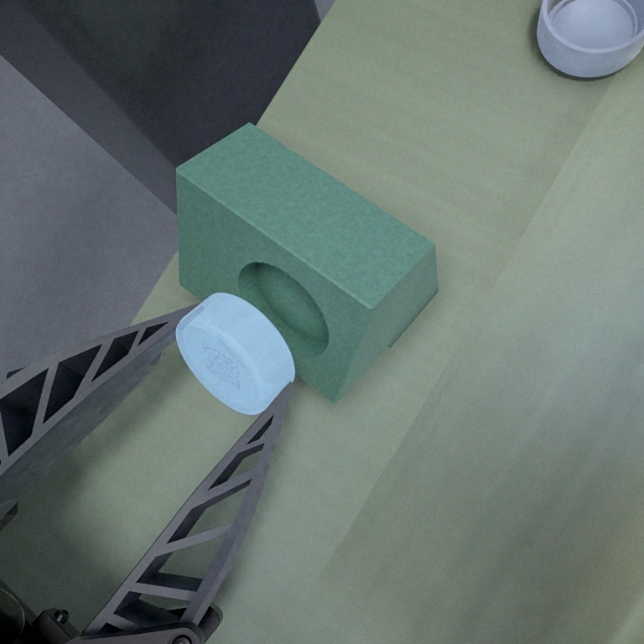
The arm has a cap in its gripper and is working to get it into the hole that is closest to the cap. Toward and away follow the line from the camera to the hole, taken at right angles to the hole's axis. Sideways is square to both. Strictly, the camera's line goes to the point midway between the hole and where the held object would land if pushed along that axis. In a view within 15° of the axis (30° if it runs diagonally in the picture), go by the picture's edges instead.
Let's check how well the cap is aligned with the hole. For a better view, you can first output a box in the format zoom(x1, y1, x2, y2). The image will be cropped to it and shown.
zoom(130, 170, 370, 410)
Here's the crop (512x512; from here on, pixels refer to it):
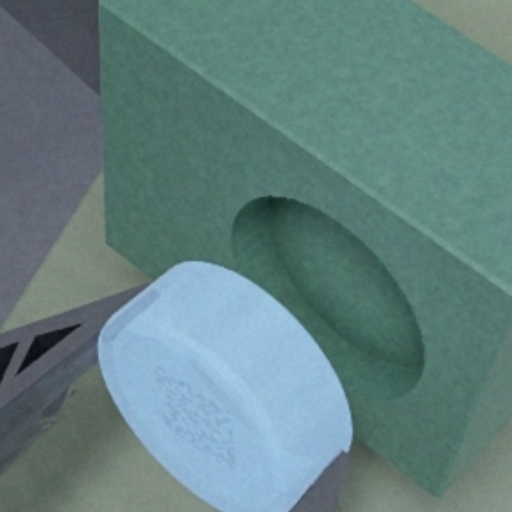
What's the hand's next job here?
It's lined up and straight, so guide it straight in.
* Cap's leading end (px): x=254, y=366
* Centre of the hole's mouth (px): x=324, y=301
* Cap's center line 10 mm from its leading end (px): x=200, y=414
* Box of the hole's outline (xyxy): [231, 195, 424, 399]
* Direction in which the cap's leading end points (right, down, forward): [0.61, -0.57, 0.55]
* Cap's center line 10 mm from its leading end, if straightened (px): x=201, y=415
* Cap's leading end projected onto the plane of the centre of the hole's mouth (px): x=324, y=302
